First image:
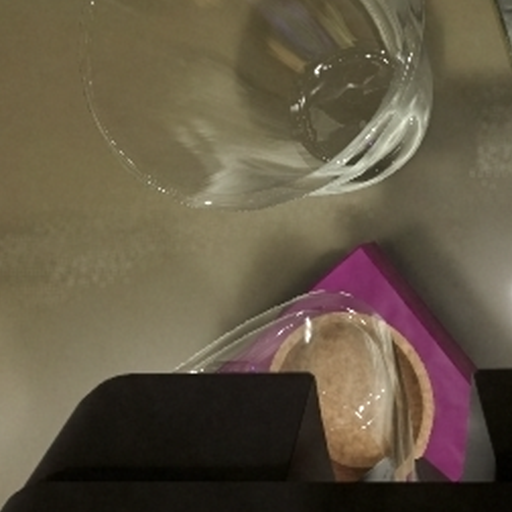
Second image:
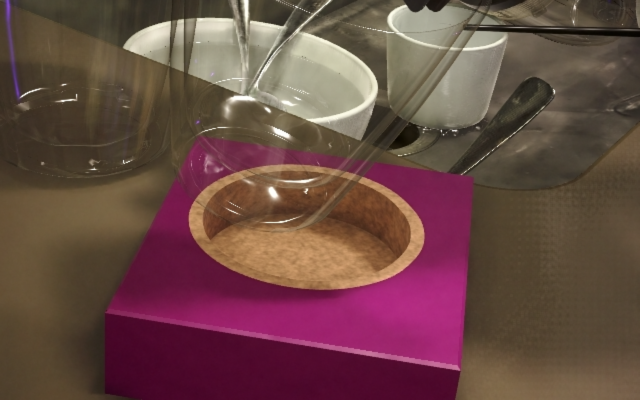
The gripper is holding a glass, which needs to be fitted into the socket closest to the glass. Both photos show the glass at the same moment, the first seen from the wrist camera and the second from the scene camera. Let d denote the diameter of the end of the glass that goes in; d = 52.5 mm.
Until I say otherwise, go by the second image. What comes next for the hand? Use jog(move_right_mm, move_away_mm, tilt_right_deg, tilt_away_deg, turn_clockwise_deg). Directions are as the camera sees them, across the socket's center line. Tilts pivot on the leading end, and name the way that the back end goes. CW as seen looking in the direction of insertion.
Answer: jog(15.9, -11.9, -14, 11, 0)
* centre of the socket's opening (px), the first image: (346, 401)
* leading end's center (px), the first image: (332, 348)
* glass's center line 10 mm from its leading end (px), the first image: (325, 363)
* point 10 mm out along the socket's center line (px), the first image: (338, 410)
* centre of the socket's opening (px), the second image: (307, 222)
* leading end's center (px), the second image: (251, 176)
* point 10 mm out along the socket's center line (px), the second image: (310, 189)
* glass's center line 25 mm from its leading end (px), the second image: (279, 106)
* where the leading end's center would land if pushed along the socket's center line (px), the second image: (250, 194)
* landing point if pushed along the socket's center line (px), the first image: (337, 345)

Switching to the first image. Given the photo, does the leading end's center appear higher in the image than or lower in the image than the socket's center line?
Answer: higher

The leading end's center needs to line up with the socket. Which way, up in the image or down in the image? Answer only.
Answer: down
